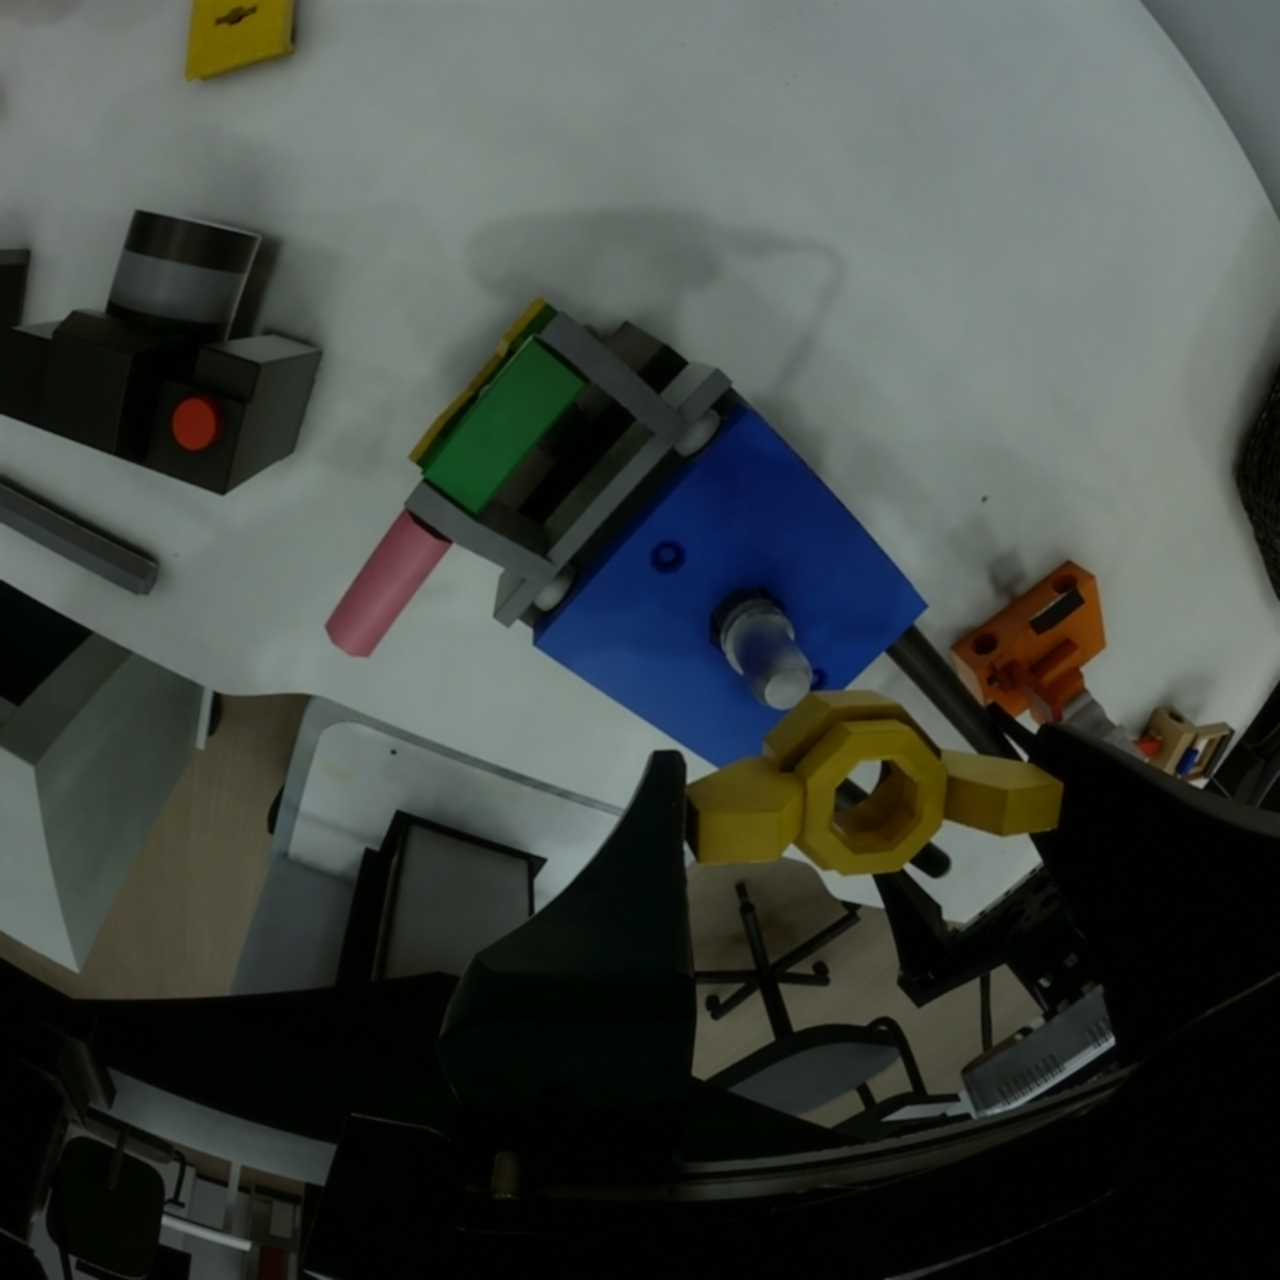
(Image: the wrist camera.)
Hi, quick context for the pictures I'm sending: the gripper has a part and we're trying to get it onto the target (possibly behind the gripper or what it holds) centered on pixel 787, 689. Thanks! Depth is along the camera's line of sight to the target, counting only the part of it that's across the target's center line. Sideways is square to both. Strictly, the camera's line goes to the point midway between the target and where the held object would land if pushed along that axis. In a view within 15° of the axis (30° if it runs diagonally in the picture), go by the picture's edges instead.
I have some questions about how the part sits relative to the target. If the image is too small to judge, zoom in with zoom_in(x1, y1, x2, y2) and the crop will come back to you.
zoom_in(670, 610, 1020, 960)
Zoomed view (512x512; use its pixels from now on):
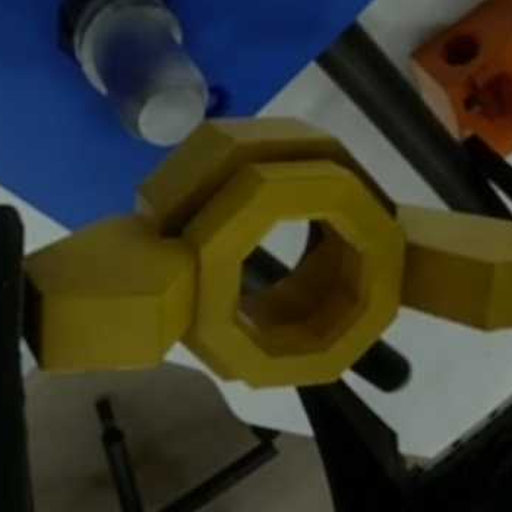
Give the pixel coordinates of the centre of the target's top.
(172, 116)
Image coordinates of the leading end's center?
(243, 227)
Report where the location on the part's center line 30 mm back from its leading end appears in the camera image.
(313, 294)
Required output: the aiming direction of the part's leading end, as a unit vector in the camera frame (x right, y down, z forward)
[0.00, -0.08, 1.00]
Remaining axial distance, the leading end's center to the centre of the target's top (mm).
25.6 mm
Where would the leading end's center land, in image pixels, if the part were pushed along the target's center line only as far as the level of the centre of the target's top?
(187, 133)
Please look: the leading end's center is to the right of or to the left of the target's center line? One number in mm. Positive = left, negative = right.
-0.7
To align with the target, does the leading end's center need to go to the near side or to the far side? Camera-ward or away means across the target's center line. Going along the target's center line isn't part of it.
near side
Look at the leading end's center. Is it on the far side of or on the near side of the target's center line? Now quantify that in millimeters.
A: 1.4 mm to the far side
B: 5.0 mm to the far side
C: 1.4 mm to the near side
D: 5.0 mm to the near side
B
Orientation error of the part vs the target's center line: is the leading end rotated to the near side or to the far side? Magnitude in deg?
far side, 25°
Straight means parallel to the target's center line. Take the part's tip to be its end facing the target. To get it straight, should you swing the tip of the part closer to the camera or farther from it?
closer
